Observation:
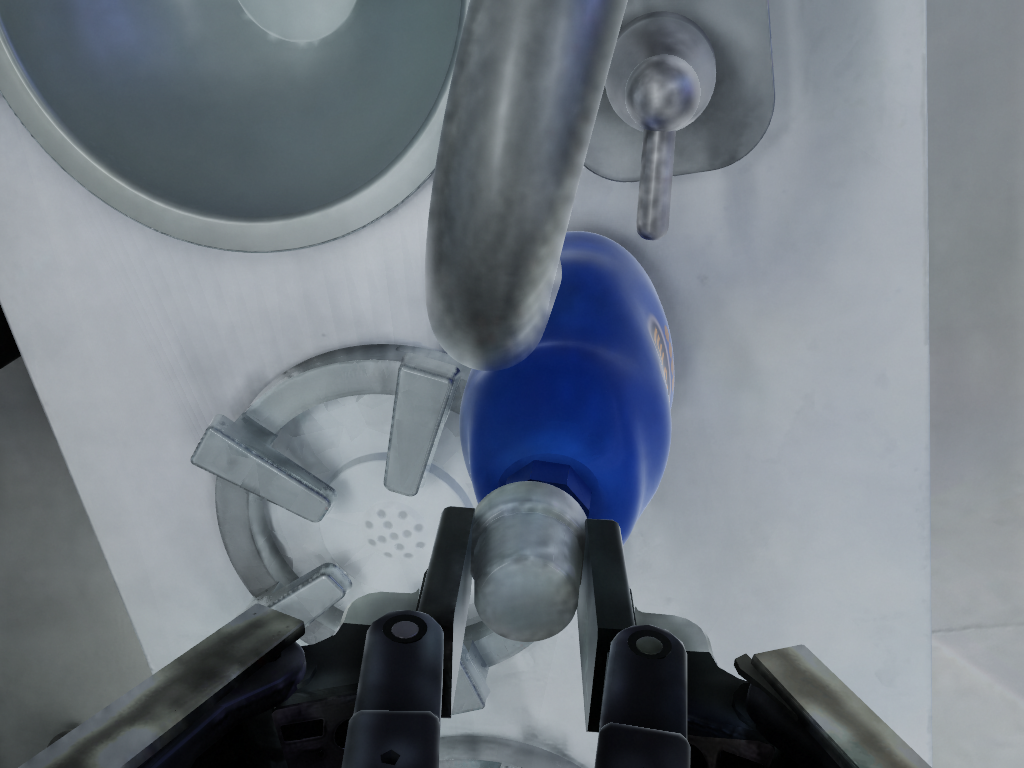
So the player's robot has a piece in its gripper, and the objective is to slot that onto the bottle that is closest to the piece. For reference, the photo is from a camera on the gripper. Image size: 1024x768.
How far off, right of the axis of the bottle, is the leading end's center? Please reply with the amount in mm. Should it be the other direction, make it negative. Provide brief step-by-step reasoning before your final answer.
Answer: Leading end at [529, 532], bottle at [543, 519]
Gap along the axis ≈ 5.3 mm
Pushed straight on, it lands at [532, 518]
Its miss has a component of 10.7 px left
Scale that way ≈ 4.76 px/mm
Offset = 10.7 / 4.76 = 2.2 mm
Answer: -2.2

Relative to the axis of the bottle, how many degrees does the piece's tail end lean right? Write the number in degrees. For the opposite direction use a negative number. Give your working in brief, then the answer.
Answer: Leading end at [529, 532]
20 mm back along its center line: [527, 591]
If it were straight, that would be at [515, 591]
The difference has a component of 11.6 px right
At about 5.37 px/mm, that's 11.6 / 5.37 = 2.2 mm
Its tail end leans asin(2.2 / 20) = 6° that way, so its leading end points left
Answer: 6

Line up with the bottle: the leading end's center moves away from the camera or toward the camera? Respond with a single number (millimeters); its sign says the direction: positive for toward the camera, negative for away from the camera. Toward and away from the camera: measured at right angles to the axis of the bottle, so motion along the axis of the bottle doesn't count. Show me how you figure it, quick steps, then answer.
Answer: Leading end at [529, 532], bottle at [543, 519]
Gap along the axis ≈ 5.3 mm
Pushed straight on, it lands at [532, 518]
Its miss has a component of 1.7 px away from the camera
Scale that way ≈ 4.01 px/mm
Offset = 1.7 / 4.01 = 0.4 mm
Answer: 0.4

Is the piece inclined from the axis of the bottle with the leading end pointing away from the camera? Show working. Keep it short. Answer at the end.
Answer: Leading end at [529, 532]
20 mm back along its center line: [527, 591]
If it were straight, that would be at [515, 591]
The difference has a component of 2.8 px toward the camera
At about 4.34 px/mm, that's 2.8 / 4.34 = 0.6 mm
Its tail end leans asin(0.6 / 20) = 2° that way, so its leading end points away from the camera
Answer: Yes
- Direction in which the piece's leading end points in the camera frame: [0.03, -0.41, 0.91]
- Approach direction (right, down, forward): [0.15, -0.41, 0.90]
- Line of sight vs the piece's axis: 33°
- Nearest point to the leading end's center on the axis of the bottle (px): [540, 533]
